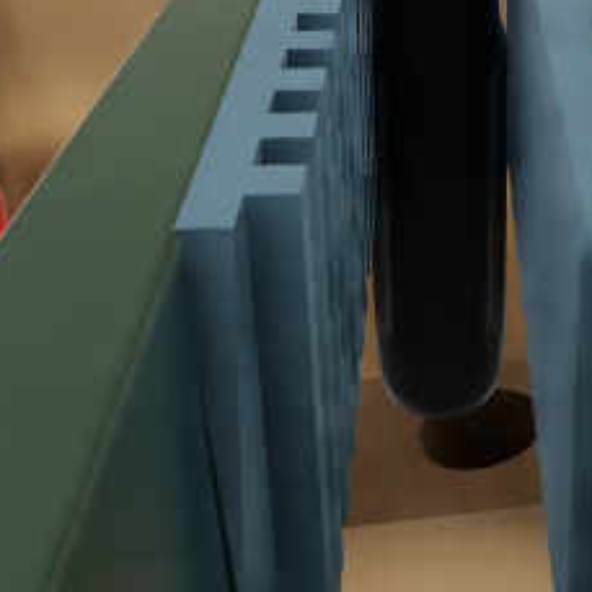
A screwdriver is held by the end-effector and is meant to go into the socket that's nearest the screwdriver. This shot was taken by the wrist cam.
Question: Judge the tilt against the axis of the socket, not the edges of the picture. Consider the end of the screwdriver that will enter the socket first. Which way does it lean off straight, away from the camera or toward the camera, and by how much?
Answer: Away from the camera, 10°
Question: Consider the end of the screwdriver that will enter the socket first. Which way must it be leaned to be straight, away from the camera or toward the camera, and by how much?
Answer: Toward the camera, 10°
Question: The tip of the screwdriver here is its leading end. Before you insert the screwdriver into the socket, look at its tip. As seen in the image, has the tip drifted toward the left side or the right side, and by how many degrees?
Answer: The left side, 8 degrees
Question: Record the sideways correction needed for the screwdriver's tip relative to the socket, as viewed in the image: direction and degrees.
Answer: Right, 8°
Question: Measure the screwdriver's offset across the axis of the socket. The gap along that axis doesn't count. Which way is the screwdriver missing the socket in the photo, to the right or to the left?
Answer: It's missing it to the left.
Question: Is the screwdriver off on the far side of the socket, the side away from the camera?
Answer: No
